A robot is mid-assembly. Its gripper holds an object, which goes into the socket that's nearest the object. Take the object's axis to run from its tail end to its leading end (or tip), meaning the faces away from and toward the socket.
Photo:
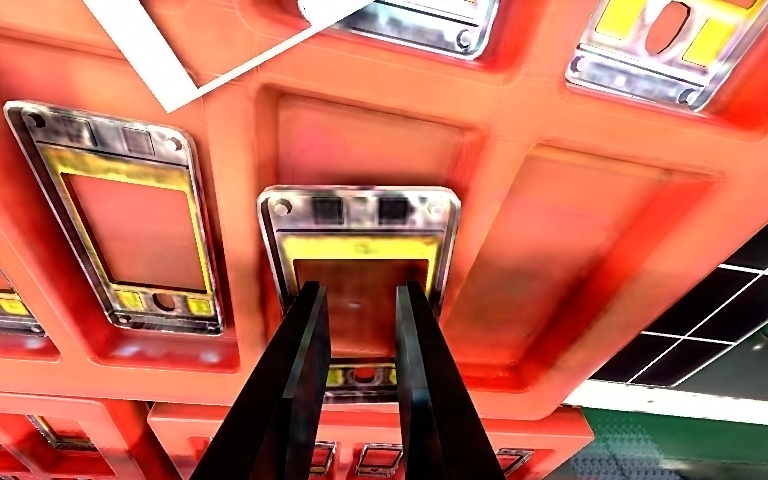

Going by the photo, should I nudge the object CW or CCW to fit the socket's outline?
Nudge it 9° CW.
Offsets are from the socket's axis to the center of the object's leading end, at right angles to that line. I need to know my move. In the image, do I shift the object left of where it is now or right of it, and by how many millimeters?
Left of it, 6.1 mm
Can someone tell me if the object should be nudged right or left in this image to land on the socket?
It should be nudged left.
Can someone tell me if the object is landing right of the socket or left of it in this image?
It's landing right of it.
